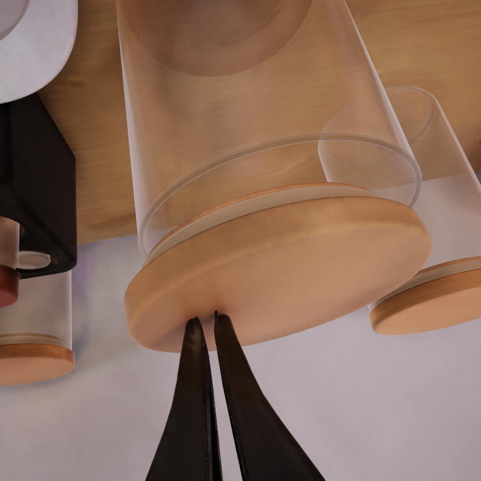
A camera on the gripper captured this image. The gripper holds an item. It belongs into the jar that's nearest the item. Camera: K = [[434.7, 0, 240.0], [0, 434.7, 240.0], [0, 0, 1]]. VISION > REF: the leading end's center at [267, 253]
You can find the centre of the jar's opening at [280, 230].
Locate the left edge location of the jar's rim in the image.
[151, 261]
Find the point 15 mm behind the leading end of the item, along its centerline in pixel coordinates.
[278, 291]
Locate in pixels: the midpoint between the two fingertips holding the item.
[208, 325]
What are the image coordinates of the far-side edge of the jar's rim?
[289, 275]
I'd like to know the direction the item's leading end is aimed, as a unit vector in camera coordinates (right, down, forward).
[-0.23, -0.87, 0.44]
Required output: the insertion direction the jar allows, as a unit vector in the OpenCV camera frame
[-0.18, -0.88, 0.43]
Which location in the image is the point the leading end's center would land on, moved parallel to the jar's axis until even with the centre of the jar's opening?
[264, 239]
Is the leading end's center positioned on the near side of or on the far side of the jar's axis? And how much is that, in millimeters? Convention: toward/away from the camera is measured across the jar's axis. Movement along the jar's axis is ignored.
4.9 mm to the far side
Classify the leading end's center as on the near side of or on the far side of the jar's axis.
far side
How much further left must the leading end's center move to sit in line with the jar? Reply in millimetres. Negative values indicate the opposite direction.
-6.6
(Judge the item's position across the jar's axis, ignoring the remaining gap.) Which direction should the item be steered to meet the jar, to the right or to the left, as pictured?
It should be steered to the right.
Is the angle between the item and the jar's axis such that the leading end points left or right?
left
